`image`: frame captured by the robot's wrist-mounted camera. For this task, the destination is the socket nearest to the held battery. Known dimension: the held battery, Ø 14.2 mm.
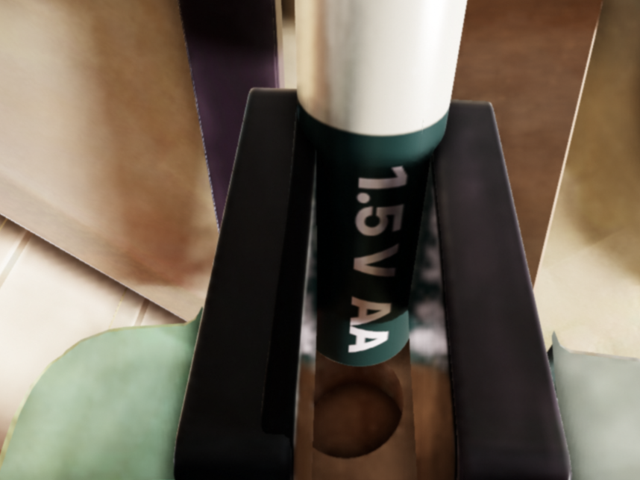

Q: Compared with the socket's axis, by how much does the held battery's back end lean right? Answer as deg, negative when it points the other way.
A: 9
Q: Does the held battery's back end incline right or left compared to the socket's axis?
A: right
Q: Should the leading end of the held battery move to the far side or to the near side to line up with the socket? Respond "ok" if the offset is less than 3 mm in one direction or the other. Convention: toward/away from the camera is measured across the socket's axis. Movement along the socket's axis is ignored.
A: near side
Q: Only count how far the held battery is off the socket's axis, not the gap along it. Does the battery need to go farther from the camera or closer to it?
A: Closer to the camera, by 4.2 mm.
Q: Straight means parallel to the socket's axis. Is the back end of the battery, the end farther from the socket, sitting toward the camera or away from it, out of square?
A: Away from it
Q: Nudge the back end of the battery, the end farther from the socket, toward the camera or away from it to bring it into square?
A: Toward the camera
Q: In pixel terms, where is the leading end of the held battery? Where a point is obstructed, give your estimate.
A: [357, 324]
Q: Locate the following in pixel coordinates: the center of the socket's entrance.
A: [347, 400]
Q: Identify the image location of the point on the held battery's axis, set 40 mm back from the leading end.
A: [377, 32]
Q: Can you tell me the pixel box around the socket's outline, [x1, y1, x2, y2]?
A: [293, 349, 403, 458]
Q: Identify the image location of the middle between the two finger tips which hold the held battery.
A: [366, 160]
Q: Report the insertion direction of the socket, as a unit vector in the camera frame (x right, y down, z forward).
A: [0.10, 0.67, 0.74]
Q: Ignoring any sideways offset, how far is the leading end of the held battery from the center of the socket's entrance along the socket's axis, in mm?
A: 12.4 mm
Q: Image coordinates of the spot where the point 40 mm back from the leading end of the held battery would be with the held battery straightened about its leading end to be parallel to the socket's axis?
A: [312, 68]
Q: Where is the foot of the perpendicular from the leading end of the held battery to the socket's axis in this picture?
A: [337, 359]
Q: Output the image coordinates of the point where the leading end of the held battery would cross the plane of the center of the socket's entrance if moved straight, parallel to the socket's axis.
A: [364, 368]
